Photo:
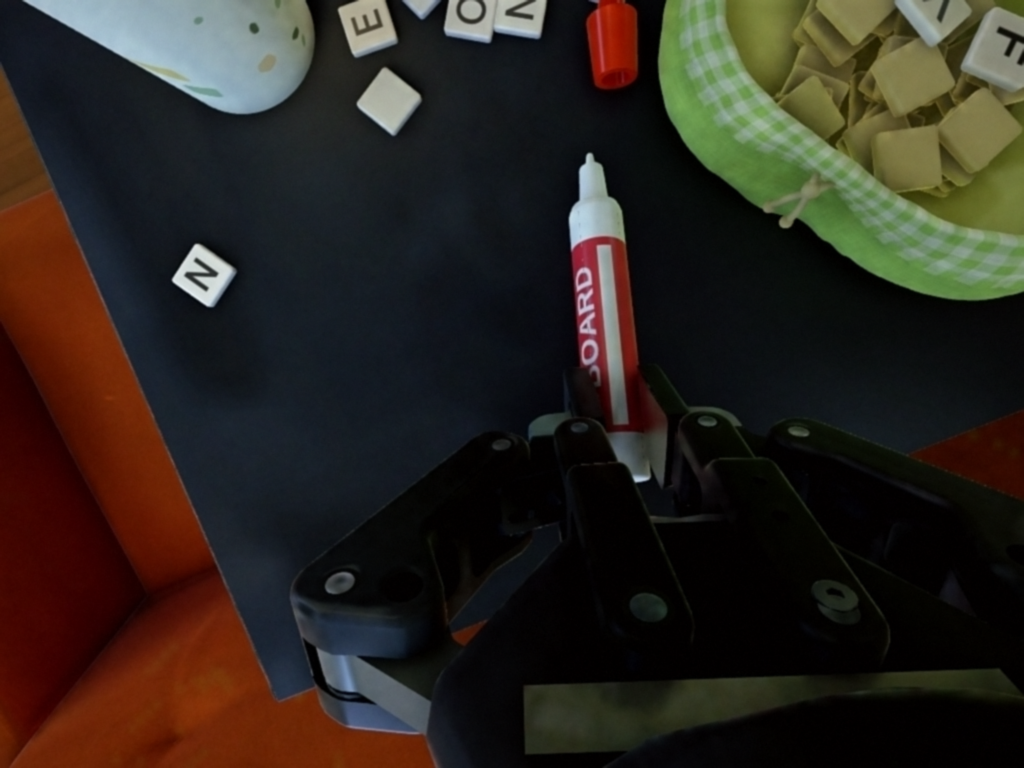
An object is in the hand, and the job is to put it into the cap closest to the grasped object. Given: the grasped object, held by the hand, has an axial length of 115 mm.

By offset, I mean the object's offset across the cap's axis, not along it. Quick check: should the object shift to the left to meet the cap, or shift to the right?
It should shift to the right.
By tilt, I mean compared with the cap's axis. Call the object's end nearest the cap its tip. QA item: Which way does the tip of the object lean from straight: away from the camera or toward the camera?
The tip leans 19° away from the camera.
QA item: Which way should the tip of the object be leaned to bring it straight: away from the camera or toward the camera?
The tip should be leaned 19° toward the camera.
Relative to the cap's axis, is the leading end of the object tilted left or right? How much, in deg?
1° left
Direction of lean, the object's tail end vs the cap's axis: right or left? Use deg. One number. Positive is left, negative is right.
-1
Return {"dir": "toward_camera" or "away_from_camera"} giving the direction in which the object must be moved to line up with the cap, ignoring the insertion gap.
{"dir": "away_from_camera"}
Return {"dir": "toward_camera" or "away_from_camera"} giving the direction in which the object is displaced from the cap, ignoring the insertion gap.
{"dir": "toward_camera"}
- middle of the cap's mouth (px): [615, 79]
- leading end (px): [589, 154]
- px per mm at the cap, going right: 2.7
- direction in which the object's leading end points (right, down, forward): [-0.04, -0.96, 0.28]
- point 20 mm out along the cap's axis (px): [619, 132]
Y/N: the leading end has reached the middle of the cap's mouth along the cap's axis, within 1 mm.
no
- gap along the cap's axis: 32 mm
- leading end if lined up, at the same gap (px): [621, 165]
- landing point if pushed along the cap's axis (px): [582, 61]
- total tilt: 19°
